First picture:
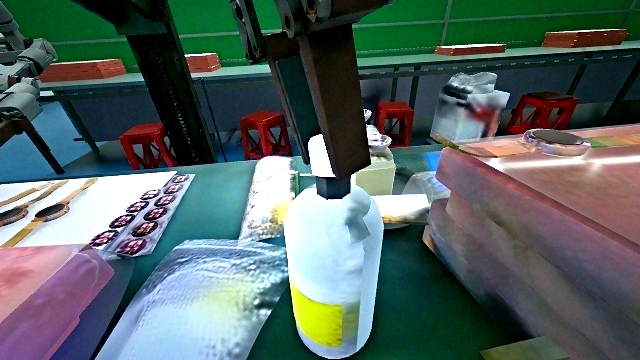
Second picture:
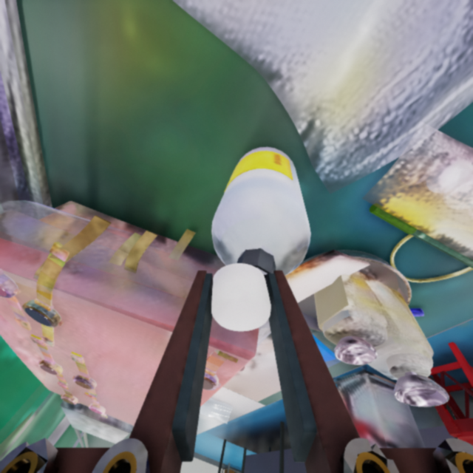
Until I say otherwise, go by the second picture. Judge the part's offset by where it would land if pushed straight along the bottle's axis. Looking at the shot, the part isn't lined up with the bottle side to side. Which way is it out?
Left
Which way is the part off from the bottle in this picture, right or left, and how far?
Left, 7.4 mm
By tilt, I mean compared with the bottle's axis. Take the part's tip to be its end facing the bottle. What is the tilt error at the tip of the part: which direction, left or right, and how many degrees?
Left, 12°
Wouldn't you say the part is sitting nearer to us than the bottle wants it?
Yes
